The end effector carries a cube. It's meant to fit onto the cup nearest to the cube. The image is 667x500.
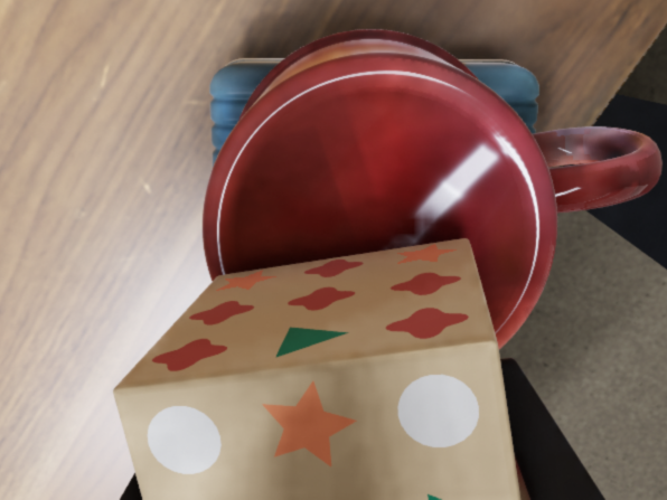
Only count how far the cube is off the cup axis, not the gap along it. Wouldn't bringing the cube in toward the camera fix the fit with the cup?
Yes
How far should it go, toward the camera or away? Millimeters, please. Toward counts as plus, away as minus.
+29.6 mm
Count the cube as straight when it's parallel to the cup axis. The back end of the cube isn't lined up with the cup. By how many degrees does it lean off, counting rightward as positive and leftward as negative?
-6°
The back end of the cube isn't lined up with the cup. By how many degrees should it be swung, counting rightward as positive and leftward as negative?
+6°
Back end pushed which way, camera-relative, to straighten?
Away from the camera.
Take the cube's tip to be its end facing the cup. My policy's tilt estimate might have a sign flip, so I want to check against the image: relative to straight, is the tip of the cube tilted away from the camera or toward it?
The tip is tilted away from the camera.
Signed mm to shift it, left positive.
-6.7 mm
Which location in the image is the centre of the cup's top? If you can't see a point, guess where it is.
(379, 237)
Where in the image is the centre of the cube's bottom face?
(361, 374)
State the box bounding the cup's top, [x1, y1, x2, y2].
[201, 54, 558, 396]
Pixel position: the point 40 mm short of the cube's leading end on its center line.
(343, 475)
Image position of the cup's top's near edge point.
(364, 53)
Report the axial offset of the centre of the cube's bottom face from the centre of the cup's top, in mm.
7.4 mm
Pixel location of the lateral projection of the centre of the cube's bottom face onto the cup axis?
(380, 247)
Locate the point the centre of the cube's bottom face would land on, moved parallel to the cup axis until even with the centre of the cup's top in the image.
(361, 359)
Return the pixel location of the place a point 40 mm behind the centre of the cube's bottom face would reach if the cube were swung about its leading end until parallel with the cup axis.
(366, 481)
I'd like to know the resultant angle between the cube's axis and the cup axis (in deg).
6°
